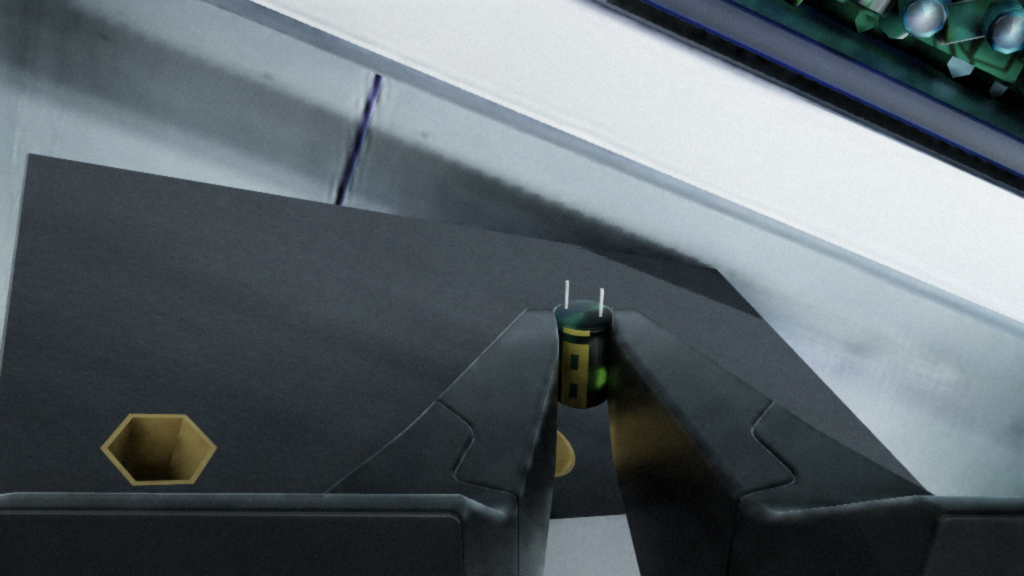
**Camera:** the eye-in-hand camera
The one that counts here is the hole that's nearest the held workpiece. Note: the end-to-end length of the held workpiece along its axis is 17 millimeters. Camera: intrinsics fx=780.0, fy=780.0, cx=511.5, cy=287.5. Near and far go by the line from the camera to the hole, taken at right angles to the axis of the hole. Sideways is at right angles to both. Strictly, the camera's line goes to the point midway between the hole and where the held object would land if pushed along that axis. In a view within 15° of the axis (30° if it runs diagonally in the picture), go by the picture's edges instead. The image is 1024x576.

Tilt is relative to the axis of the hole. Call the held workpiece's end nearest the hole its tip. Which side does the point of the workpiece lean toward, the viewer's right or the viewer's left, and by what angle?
The viewer's right, 23°

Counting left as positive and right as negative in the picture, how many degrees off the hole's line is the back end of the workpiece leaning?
23°

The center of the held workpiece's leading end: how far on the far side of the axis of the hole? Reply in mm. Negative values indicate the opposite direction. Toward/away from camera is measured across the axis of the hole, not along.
-5.4

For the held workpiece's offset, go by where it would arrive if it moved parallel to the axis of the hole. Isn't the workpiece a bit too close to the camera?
Yes

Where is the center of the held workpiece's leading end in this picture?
(579, 394)

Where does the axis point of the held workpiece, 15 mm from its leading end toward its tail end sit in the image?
(583, 300)

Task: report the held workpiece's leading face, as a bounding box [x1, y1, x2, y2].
[550, 377, 609, 411]

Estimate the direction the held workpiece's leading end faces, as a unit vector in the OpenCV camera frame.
[0.00, 0.89, 0.45]

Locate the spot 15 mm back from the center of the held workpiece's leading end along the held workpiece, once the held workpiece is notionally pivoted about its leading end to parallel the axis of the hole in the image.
(628, 312)

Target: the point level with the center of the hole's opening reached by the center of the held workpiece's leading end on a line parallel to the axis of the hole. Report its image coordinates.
(534, 469)
